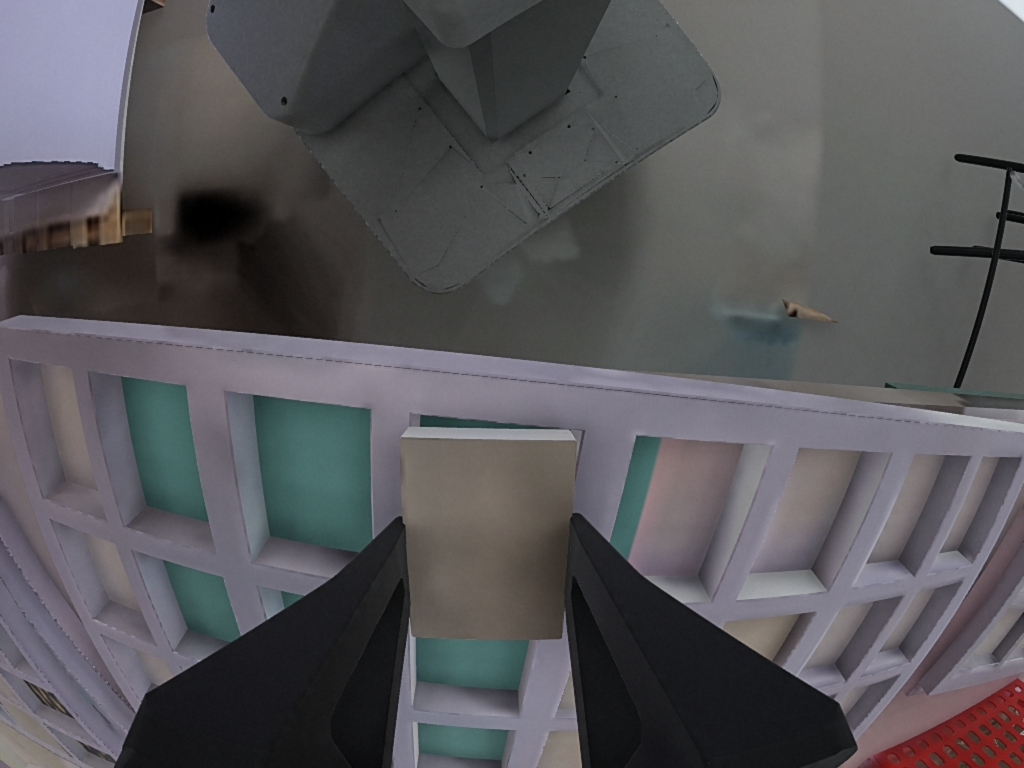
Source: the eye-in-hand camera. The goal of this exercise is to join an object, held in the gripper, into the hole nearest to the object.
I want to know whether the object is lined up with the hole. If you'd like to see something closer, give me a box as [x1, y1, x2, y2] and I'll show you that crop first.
[290, 280, 640, 630]
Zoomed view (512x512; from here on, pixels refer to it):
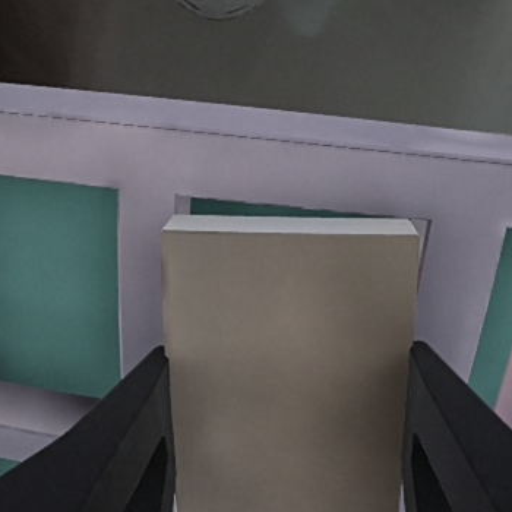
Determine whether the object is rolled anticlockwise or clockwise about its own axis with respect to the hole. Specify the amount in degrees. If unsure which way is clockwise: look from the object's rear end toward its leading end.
anticlockwise, 5°
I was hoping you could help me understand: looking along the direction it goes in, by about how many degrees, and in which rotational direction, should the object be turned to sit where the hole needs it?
5° clockwise
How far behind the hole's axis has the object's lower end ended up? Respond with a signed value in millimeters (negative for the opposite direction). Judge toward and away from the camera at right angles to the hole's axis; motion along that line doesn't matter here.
-2.0
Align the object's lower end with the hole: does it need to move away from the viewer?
yes
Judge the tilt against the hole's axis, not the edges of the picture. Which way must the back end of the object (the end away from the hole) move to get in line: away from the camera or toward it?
Away from the camera
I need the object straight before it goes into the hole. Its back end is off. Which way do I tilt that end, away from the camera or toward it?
Away from the camera.
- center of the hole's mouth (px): (287, 353)
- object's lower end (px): (288, 368)
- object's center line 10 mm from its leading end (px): (287, 397)
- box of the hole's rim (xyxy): [172, 193, 429, 473]
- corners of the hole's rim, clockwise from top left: (177, 193), (429, 219), (377, 473), (172, 455)
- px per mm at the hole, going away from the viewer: 4.6
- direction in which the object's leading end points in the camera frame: [-0.03, -0.15, 0.99]
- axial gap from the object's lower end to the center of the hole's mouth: 7.4 mm
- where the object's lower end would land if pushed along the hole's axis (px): (290, 343)
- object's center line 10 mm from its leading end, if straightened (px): (287, 406)
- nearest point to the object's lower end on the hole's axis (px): (286, 378)
